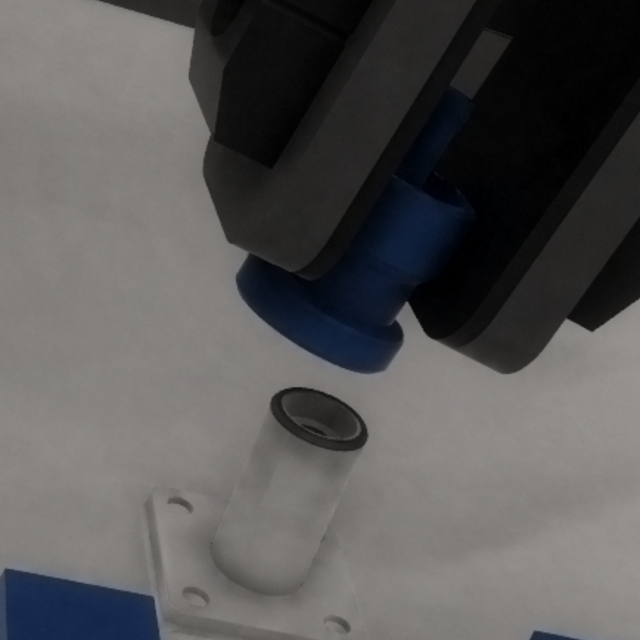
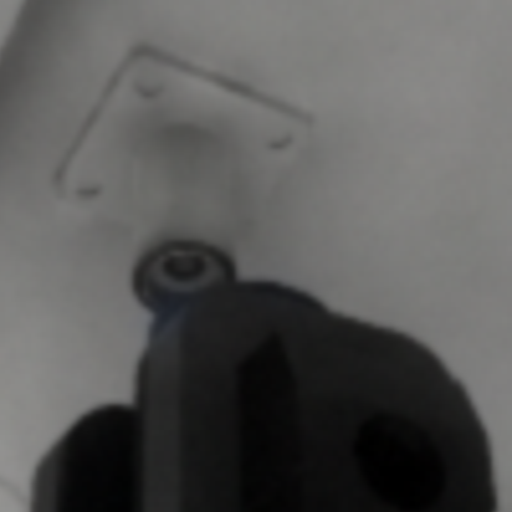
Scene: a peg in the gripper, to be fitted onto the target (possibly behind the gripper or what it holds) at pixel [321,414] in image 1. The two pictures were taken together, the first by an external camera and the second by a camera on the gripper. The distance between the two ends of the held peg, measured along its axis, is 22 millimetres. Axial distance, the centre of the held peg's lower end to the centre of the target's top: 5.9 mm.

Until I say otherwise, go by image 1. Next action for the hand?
Swing the peg's tail end 9 degrees left and 9 degrees towards the camera, pivoting on its leading end. Shift the peg 4 mm right and 2 mm towards the camera. Then guide it straight on.
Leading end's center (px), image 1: (308, 325)
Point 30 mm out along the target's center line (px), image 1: (465, 82)
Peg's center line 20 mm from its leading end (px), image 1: (442, 115)
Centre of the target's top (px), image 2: (184, 284)
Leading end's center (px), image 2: (241, 328)
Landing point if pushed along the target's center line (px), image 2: (237, 275)
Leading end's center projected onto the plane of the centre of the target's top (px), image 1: (283, 385)
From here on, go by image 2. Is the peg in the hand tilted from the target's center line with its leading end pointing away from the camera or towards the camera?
Towards
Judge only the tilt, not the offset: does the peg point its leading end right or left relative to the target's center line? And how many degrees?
Right, 1 degree
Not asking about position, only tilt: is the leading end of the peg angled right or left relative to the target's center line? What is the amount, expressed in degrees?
Right, 1 degree
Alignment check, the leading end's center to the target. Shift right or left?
Left
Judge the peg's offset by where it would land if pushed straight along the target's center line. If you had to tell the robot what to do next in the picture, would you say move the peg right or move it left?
I'd say move it left.
